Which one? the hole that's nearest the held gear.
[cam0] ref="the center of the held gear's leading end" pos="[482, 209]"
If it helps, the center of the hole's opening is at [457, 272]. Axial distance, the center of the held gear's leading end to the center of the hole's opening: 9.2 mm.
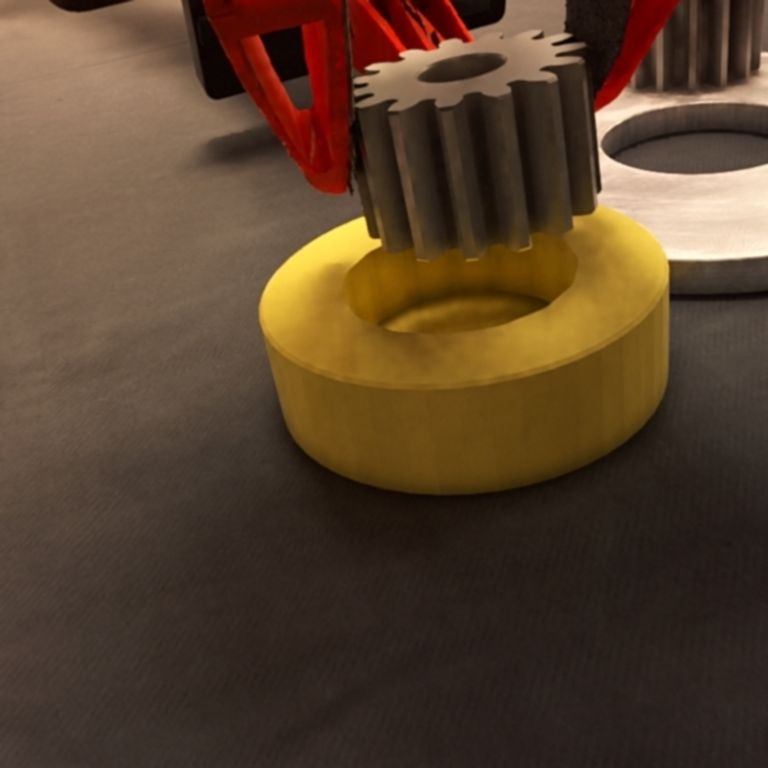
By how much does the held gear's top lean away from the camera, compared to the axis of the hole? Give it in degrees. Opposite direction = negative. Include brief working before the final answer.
If it were straight, the held gear would be seen about 66° from end-on
It's seen about 68° from end-on
Its top leans 68 - 66 = 2° away from the camera, so its lower end points toward the camera
Final answer: 2
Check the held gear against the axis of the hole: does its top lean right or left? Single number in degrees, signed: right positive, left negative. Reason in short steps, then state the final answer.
Lower end at [482, 209]
20 mm back along its center line: [465, 101]
If it were straight, that would be at [471, 101]
The difference has a component of 5.8 px left
At about 5.92 px/mm, that's 5.8 / 5.92 = 1.0 mm
Its top leans asin(1.0 / 20) = 3° that way, so its lower end points right
Final answer: -3
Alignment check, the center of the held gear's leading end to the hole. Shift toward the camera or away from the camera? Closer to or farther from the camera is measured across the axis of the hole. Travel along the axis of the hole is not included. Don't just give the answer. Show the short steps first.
Lower end at [482, 209], hole at [457, 272]
Gap along the axis ≈ 9.2 mm
Pushed straight in, it lands at [487, 255]
Its miss has a component of 13.6 px away from the camera
Scale that way ≈ 2.45 px/mm
Offset = 13.6 / 2.45 = 5.6 mm
Final answer: Toward
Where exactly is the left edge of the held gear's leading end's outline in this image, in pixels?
[368, 229]
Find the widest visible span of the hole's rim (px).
239 px
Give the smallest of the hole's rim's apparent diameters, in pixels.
108 px
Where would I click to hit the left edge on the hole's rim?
[341, 287]
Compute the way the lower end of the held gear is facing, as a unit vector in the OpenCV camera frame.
[0.20, 0.83, 0.52]
